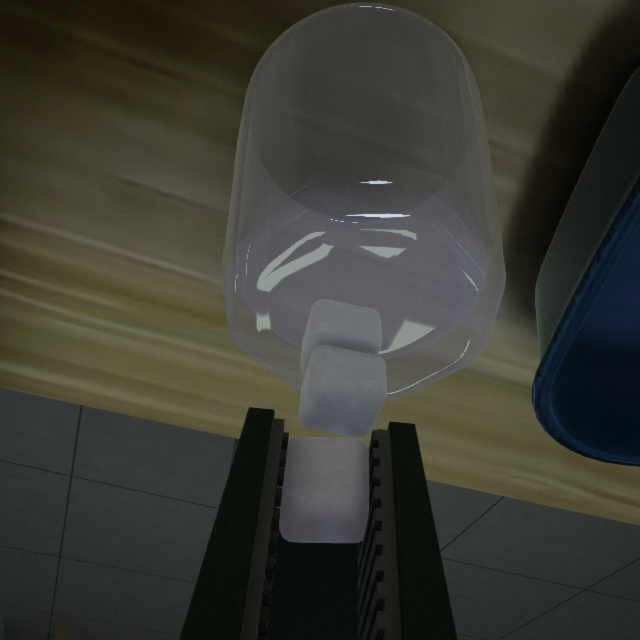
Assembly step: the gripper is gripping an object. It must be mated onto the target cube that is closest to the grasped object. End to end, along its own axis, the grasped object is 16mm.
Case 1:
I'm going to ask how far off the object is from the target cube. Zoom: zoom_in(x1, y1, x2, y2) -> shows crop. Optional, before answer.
zoom_in(190, 320, 440, 570)
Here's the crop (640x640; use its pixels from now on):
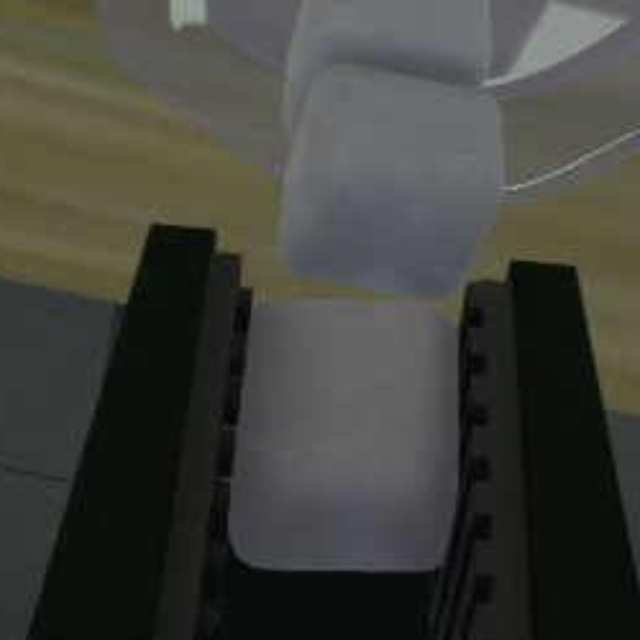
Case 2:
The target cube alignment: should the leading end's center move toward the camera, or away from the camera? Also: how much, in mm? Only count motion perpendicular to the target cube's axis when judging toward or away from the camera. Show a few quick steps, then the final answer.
Leading end at (350, 335), target cube at (388, 246)
Gap along the axis ≈ 10.1 mm
Pushed straight on, it lands at (355, 227)
Its miss has a component of 17.4 px toward the camera
Scale that way ≈ 7.65 px/mm
Offset = 17.4 / 7.65 = 2.3 mm
Answer: Away, 2.3 mm
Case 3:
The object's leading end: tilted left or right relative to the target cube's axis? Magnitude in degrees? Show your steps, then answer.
Leading end at (350, 335)
10 mm back along its center line: (343, 456)
If it were straight, that would be at (344, 456)
The difference has a component of 1.3 px left
At about 14.27 px/mm, that's 1.3 / 14.27 = 0.1 mm
Its back end leans asin(0.1 / 10) = 1° that way, so its leading end points right
Answer: Right, 1 degree
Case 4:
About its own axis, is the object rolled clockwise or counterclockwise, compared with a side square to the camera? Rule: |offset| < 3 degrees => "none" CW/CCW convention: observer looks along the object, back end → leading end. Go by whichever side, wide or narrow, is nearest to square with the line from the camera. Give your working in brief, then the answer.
Across its leading end, its midline runs from (247, 334) to (455, 336)
Square to the camera, that would run from (246, 328) to (454, 342)
So it's rolled about 6° counterclockwise
Answer: Counterclockwise
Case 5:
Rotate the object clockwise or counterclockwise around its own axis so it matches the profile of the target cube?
Clockwise
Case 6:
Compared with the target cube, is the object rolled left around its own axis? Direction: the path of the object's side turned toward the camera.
Yes
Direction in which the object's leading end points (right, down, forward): [0.06, -0.69, 0.72]
